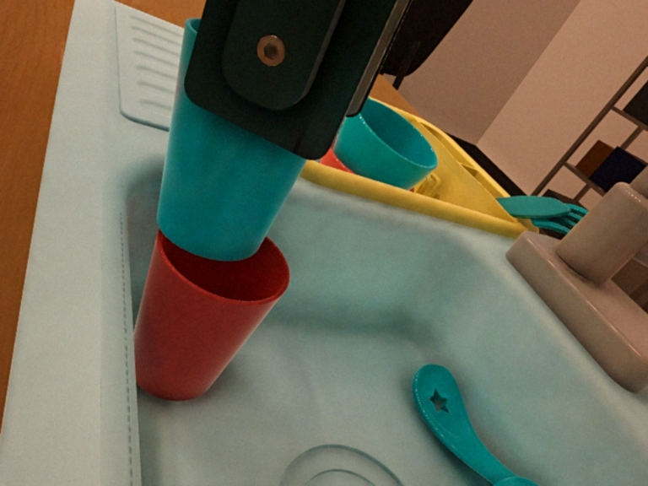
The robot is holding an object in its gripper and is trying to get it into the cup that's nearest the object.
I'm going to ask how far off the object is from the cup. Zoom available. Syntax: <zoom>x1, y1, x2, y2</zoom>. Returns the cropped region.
<zoom>0, 90, 340, 430</zoom>
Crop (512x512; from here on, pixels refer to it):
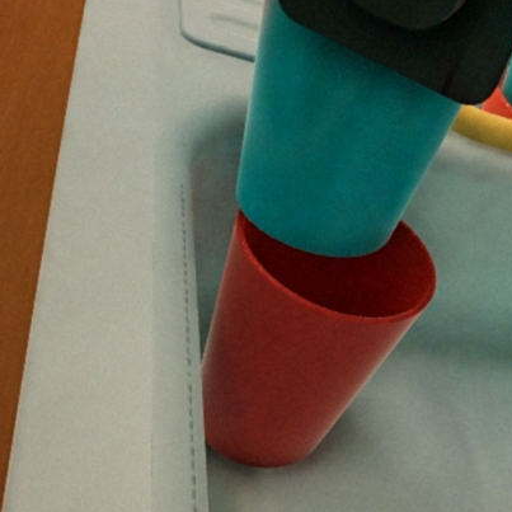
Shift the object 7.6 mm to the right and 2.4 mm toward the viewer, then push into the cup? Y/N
No. Tilt the object's rear end 4.7 degrees to the right and 2.8 degrees toward the viewer, pivoting on its bottom. Then make that move, and slide it straight in.
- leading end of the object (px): (316, 209)
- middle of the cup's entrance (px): (342, 244)
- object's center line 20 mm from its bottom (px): (346, 121)
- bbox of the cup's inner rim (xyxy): [244, 183, 430, 316]
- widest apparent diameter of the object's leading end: 162 px
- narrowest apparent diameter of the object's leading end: 81 px
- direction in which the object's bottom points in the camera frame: [-0.39, 0.80, 0.45]
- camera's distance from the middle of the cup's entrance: 14.7 cm
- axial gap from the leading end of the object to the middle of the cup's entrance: 3.5 mm
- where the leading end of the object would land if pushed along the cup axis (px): (310, 222)
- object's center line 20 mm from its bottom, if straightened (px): (353, 127)
